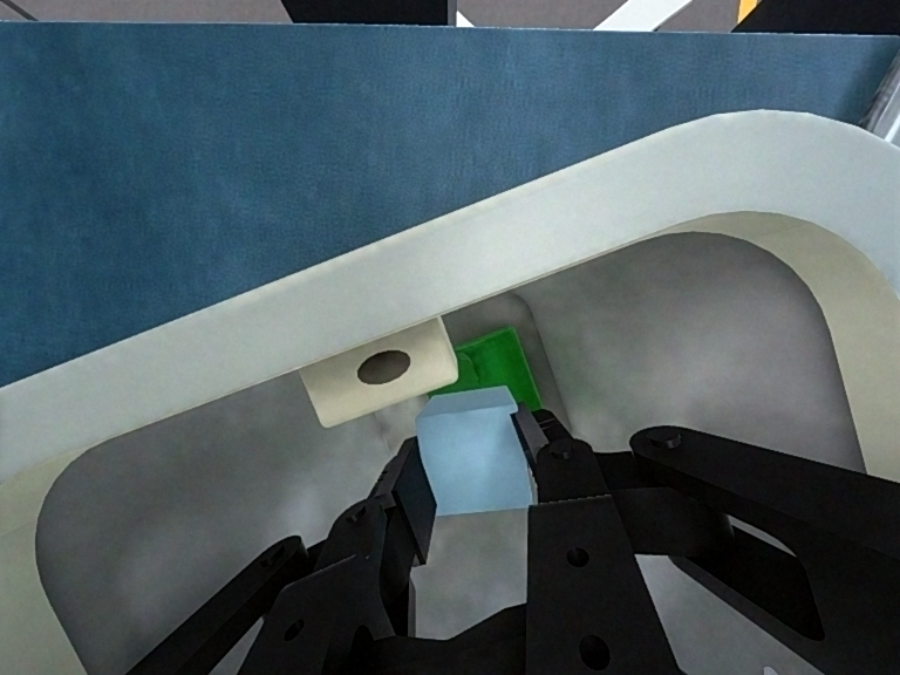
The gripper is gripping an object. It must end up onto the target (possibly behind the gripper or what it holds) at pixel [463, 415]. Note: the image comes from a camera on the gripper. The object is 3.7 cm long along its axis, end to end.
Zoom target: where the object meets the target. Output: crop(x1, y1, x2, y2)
crop(340, 310, 580, 550)
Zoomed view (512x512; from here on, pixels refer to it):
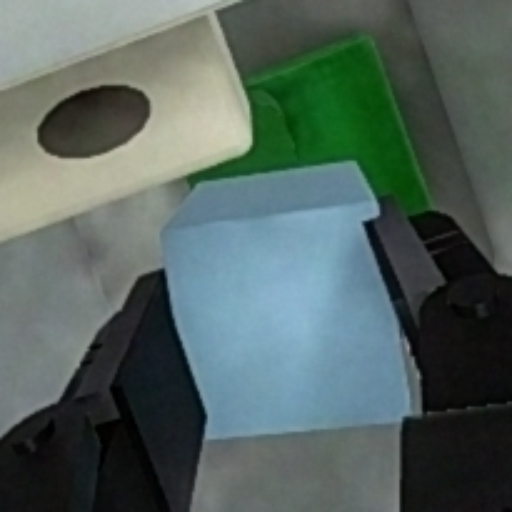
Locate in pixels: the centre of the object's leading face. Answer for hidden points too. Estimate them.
(287,249)
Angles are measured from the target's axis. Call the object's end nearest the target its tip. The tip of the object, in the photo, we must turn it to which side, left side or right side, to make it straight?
left
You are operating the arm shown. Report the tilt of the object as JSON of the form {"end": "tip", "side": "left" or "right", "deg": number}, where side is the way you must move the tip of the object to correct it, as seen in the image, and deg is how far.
{"end": "tip", "side": "left", "deg": 5}
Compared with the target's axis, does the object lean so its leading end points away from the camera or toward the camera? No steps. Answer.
away
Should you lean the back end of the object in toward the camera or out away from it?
away
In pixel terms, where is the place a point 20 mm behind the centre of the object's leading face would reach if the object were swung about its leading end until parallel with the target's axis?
(295,292)
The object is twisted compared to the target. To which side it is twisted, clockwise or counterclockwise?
Clockwise
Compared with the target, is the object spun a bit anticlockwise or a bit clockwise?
clockwise
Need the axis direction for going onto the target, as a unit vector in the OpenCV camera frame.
[0.01, -0.09, 1.00]
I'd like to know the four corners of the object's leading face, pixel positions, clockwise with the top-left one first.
(196,181), (356,159), (382,319), (221,337)
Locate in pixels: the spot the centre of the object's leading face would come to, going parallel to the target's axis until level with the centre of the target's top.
(282,221)
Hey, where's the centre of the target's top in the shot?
(263,223)
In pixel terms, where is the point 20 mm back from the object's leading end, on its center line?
(285,283)
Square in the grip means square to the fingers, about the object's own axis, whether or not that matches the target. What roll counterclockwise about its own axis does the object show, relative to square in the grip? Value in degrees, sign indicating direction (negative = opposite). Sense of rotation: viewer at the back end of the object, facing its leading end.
-11
